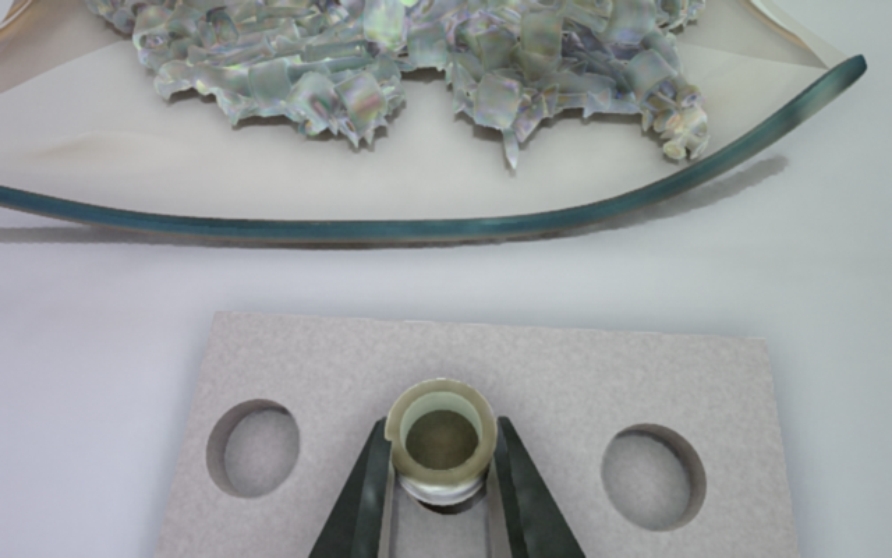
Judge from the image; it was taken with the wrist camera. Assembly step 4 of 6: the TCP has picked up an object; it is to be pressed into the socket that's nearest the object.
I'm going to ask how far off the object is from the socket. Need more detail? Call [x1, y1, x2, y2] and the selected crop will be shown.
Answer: [350, 338, 570, 558]
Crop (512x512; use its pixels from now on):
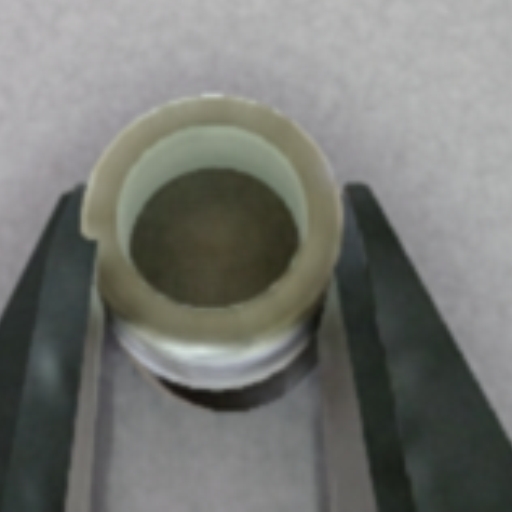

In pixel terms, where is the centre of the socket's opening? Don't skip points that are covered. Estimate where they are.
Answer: (224, 286)

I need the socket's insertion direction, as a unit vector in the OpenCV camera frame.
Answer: [0.07, 0.39, 0.92]

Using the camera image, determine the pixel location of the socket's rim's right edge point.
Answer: (341, 285)

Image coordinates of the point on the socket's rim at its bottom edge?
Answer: (225, 412)

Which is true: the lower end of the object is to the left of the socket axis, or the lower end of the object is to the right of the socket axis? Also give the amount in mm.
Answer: Left, 0.2 mm

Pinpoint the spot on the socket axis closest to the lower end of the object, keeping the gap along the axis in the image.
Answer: (220, 280)

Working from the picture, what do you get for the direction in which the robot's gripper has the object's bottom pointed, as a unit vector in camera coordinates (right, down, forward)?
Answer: [0.02, 0.57, 0.82]

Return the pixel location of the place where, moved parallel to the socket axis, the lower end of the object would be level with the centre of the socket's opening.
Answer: (221, 282)

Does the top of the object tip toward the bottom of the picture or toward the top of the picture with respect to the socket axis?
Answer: Up

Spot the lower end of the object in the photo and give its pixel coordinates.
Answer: (216, 276)

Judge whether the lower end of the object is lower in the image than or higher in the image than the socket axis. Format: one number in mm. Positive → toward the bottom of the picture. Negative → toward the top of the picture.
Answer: -0.2

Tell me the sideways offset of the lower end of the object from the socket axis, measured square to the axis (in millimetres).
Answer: 0.3 mm
